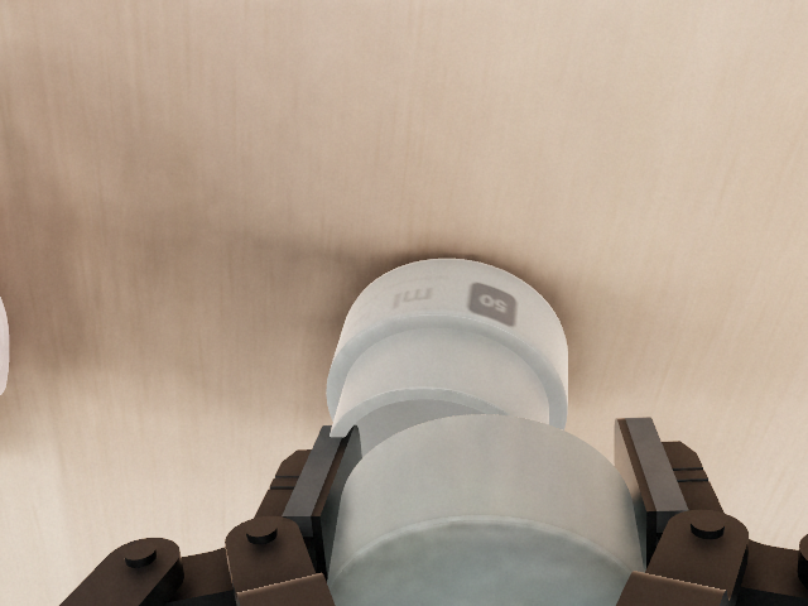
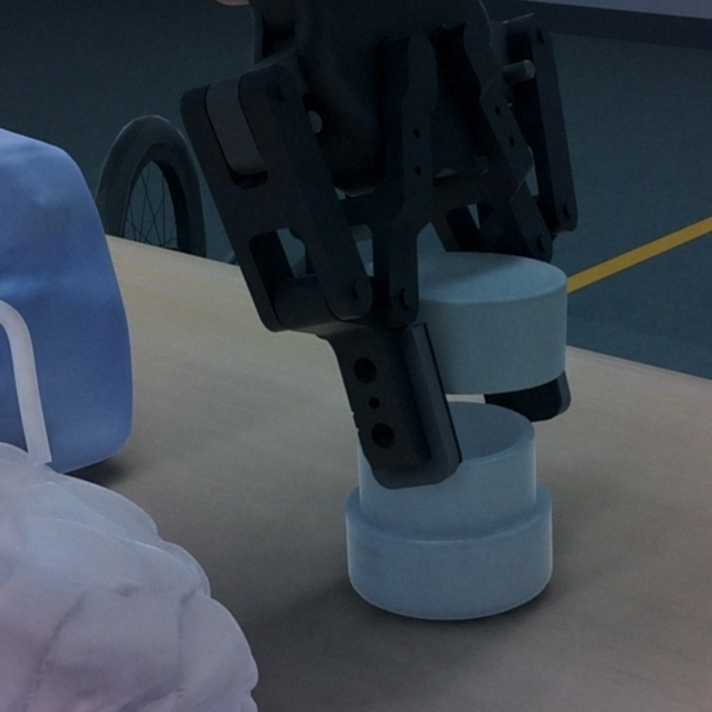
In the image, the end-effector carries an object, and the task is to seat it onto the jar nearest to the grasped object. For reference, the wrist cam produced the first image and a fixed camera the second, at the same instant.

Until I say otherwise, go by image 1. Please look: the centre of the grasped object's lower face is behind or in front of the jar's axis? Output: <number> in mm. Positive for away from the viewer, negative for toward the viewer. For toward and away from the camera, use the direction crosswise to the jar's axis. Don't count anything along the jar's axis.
-3.8

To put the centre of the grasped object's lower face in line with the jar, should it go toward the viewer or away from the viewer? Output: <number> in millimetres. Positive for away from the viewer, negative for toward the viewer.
3.8

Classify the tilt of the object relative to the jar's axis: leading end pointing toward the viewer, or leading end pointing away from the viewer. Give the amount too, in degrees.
1° away

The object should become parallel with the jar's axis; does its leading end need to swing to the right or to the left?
Right

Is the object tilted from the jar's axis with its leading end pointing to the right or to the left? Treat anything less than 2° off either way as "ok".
Left

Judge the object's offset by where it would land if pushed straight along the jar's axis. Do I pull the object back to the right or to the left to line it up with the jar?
left

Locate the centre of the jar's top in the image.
x=434, y=472

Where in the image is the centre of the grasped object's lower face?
x=485, y=521

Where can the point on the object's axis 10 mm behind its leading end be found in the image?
x=484, y=566

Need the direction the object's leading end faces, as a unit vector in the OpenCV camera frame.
[0.07, -0.59, 0.81]

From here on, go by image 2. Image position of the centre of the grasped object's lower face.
x=458, y=364

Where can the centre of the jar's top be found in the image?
x=445, y=431

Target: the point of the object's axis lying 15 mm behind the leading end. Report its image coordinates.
x=458, y=306

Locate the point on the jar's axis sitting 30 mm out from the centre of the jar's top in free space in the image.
x=442, y=316

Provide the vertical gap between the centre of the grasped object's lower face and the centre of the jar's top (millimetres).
13.8

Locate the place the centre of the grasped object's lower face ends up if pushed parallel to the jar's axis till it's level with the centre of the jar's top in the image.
x=460, y=415

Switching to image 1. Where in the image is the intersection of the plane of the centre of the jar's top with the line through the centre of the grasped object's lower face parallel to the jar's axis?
x=490, y=466
